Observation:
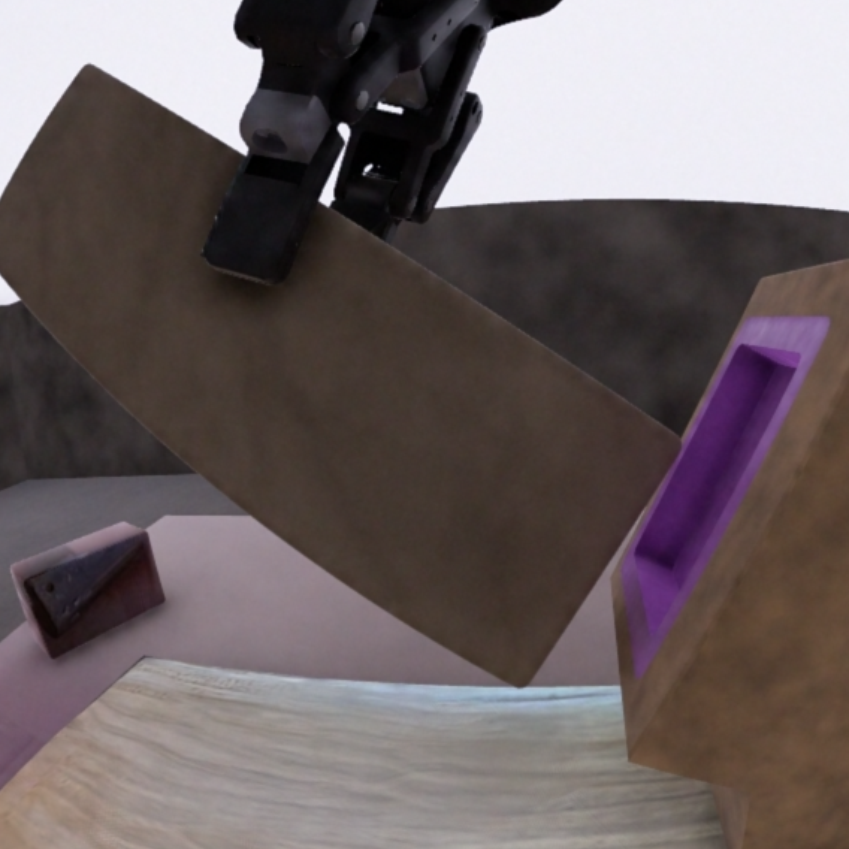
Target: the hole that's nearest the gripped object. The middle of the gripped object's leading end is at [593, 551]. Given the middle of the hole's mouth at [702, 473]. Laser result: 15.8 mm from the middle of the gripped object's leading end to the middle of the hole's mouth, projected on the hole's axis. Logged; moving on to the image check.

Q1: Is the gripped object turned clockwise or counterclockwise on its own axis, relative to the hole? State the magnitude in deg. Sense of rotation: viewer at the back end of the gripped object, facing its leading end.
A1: counterclockwise, 12.0 degrees
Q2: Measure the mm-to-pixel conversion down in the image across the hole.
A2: 4.0
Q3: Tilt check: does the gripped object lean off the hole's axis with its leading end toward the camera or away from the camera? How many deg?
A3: away, 0.9 degrees
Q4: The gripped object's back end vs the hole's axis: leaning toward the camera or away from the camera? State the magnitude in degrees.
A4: toward, 0.9 degrees
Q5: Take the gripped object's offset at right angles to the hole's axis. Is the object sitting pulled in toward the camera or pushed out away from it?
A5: Pushed out away from the camera, 9.0 mm.
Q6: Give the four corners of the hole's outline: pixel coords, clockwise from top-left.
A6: [739, 343], [804, 353], [651, 640], [633, 551]
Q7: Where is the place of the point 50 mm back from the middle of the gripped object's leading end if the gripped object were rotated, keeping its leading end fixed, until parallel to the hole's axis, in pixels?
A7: [414, 471]
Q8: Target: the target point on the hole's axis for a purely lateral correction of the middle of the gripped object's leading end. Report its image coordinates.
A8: [645, 446]
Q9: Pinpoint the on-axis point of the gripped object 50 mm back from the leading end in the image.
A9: [427, 445]
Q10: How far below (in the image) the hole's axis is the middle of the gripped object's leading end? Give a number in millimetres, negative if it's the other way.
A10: +29.2
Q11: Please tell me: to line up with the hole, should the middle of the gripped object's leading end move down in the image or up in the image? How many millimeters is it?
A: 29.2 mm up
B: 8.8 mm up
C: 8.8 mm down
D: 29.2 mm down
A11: A
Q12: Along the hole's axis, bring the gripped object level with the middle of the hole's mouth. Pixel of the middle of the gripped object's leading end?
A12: [647, 573]
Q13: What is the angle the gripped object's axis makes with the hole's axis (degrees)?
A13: 8.7 degrees
